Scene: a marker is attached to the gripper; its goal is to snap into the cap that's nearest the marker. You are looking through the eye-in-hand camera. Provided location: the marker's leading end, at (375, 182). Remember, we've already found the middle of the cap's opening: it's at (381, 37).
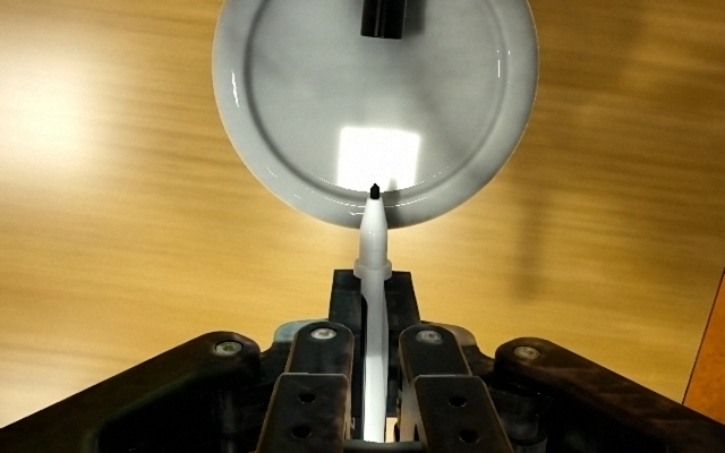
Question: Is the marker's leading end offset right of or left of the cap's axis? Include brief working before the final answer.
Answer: Leading end at (375, 182), cap at (381, 37)
Gap along the axis ≈ 34.1 mm
Pushed straight in, it lands at (388, 38)
Its miss has a component of 7.4 px right
Scale that way ≈ 4.34 px/mm
Offset = 7.4 / 4.34 = 1.7 mm
Answer: right
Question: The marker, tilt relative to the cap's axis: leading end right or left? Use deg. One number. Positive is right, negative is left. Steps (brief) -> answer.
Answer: Leading end at (375, 182)
50 mm back along its center line: (369, 362)
If it were straight, that would be at (358, 364)
The difference has a component of 11.6 px right
At about 3.73 px/mm, that's 11.6 / 3.73 = 3.1 mm
Its rear end leans asin(3.1 / 50) = 4° that way, so its leading end points left
Answer: -4
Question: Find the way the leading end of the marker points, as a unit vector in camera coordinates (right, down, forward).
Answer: [0.02, -0.95, -0.32]
